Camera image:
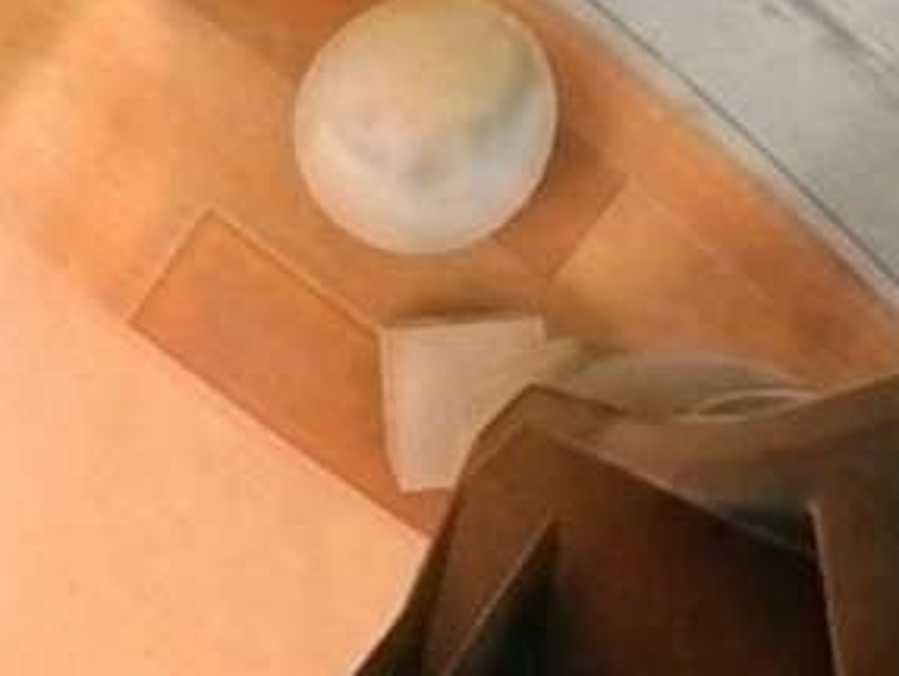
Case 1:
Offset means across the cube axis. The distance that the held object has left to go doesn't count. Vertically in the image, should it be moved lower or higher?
Higher
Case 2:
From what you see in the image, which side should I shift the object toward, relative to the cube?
The left
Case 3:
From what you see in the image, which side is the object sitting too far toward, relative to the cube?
The right
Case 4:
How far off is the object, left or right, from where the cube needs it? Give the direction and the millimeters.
13.5 mm right
